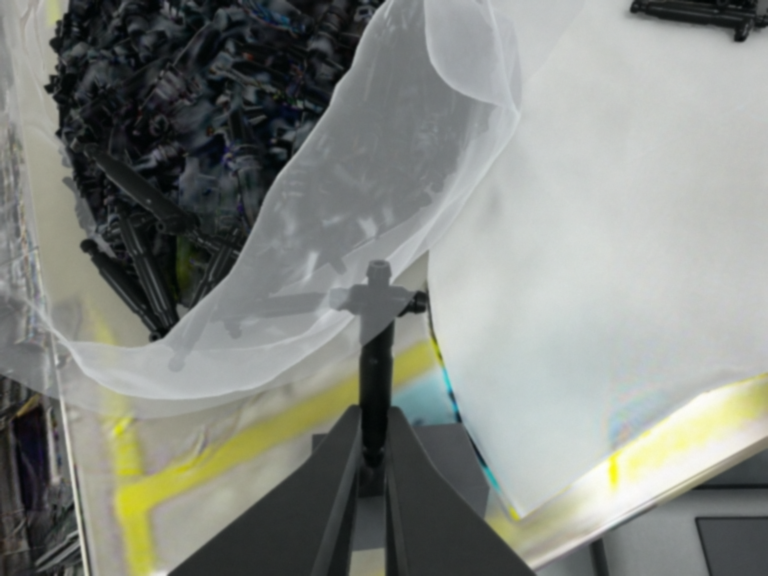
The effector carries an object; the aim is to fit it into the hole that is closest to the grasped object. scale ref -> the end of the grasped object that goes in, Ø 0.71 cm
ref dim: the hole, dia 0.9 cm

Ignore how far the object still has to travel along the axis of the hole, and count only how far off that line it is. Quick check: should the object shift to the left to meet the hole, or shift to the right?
It should shift to the left.
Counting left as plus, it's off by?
-5 mm
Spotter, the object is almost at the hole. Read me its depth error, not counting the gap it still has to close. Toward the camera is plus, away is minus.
-2 mm
